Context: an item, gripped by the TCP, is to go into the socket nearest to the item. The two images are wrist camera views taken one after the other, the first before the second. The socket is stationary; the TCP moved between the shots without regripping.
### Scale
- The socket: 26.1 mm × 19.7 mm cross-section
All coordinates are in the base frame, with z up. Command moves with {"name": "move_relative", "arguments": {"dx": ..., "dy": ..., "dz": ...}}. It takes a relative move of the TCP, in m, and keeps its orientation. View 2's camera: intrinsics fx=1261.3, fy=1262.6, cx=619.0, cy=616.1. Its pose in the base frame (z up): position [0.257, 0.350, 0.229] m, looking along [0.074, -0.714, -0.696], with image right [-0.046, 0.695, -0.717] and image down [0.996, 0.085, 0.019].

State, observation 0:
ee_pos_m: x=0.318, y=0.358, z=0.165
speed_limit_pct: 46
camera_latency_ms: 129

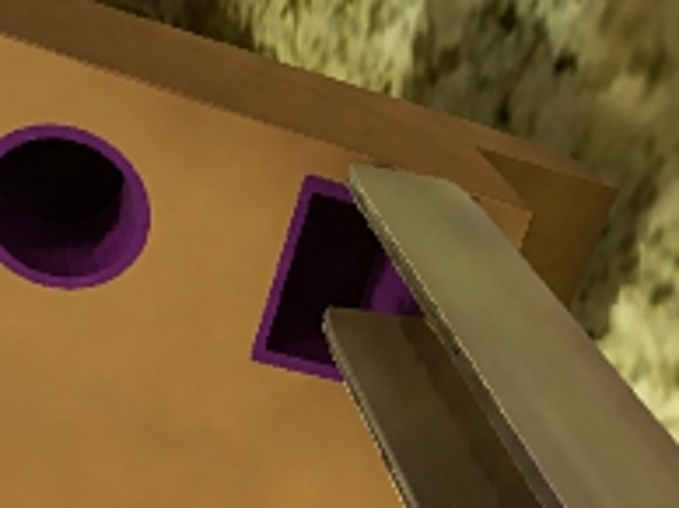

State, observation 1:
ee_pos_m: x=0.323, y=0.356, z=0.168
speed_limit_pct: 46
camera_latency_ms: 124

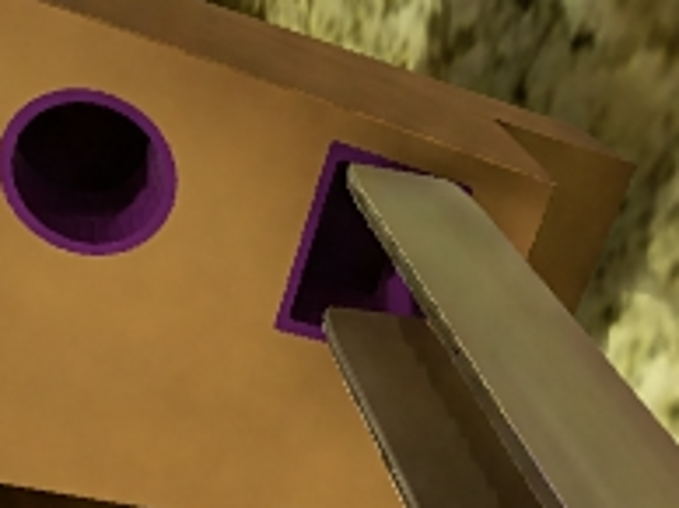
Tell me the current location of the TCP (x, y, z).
x=0.323, y=0.356, z=0.168

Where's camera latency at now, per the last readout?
124 ms

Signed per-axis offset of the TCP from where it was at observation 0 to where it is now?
x=0.005, y=-0.002, z=0.003

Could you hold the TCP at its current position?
{"name": "move_relative", "arguments": {"dx": 0.000, "dy": 0.000, "dz": 0.000}}
